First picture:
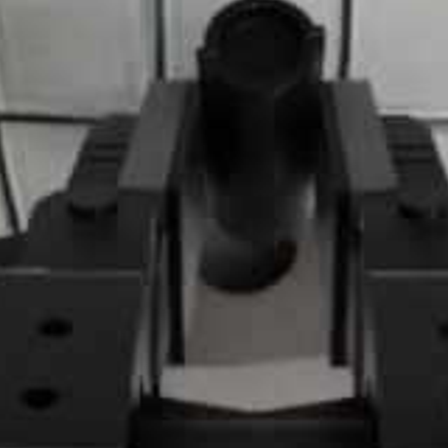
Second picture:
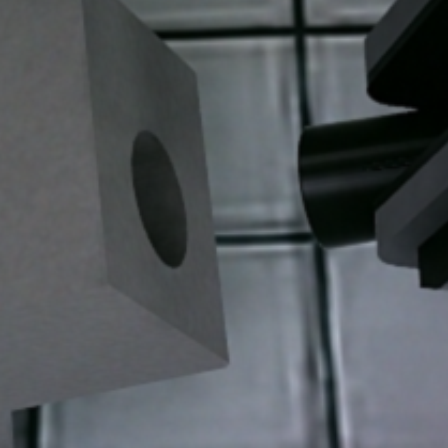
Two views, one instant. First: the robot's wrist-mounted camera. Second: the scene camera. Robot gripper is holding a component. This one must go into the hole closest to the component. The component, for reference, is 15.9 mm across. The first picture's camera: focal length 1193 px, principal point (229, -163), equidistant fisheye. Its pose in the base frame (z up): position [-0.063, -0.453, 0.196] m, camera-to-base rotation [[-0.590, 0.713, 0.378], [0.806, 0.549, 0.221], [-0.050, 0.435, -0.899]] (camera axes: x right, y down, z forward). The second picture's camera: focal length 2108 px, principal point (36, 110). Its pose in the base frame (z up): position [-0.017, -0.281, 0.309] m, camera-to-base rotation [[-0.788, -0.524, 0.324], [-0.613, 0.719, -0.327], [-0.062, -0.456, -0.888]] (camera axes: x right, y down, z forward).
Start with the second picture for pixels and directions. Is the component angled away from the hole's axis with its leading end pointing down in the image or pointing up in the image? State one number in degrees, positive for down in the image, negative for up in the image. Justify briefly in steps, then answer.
Leading end at (316, 188)
10 mm back along its center line: (394, 175)
If it were straight, that would be at (393, 170)
The difference has a component of 5.2 px down in the image
At about 8.03 px/mm, that's 5.2 / 8.03 = 0.6 mm
Its back end leans asin(0.6 / 10) = 3° that way, so its leading end points up in the image
So: -3
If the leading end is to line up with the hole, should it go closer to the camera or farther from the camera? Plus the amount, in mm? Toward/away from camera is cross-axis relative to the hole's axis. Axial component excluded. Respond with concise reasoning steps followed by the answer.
The second picture: leading end at (316, 188), hole at (160, 198)
The first picture: leading end at (260, 195), hole at (241, 241)
Let g be the gap along the axis, d the offset away from the second picture's camera, and s the offset downward in the second picture
s ≈ 3.2 mm
In the second picture it looks 19.5 mm out along the axis: 0.95 g + 0.32 d = 19.5
In the first picture it looks 6.0 mm out along the axis: 0.39 g + 0.89 d + 0.23 s = 6.0
Solving: g = 21.7 mm, d = -3.6 mm
So: Farther, 3.6 mm
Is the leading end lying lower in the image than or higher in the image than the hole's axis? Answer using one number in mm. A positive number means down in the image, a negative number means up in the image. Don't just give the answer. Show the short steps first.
Leading end at (316, 188), hole at (160, 198)
Gap along the axis ≈ 21.9 mm
Pushed straight in, it lands at (156, 225)
Its miss has a component of 24.8 px down in the image
Scale that way ≈ 7.63 px/mm
Offset = 24.8 / 7.63 = 3.3 mm
So: 3.3
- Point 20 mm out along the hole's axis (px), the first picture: (231, 190)
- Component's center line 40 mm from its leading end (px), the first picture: (261, 49)
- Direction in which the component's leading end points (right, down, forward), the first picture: [0.02, 0.68, 0.73]
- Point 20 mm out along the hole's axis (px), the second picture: (303, 164)
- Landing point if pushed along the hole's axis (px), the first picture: (269, 251)
